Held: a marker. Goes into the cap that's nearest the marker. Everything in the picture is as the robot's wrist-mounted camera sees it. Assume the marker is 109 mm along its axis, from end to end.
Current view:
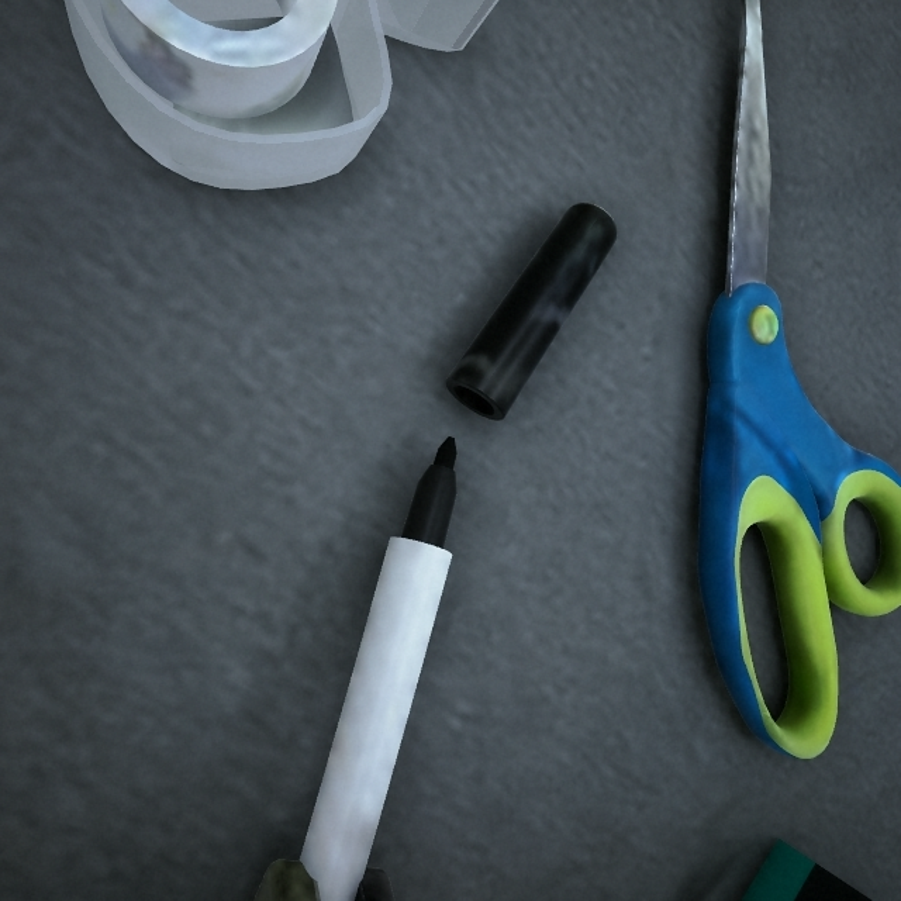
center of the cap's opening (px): [473, 400]
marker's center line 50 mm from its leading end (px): [381, 691]
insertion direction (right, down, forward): [0.54, -0.82, 0.21]

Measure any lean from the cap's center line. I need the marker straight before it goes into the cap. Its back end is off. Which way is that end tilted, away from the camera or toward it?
Toward the camera.

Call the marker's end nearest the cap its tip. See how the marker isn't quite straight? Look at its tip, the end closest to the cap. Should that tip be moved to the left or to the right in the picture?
Right

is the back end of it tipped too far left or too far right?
right
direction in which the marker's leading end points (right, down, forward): [0.25, -0.92, 0.28]
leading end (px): [451, 437]
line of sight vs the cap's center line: 73°
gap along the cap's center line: 10 mm

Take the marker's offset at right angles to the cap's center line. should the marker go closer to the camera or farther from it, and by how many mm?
farther from the camera, 2 mm

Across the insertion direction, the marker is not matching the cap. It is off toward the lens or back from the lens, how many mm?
Toward the lens, 2 mm.
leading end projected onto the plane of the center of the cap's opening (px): [476, 399]
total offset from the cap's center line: 2 mm
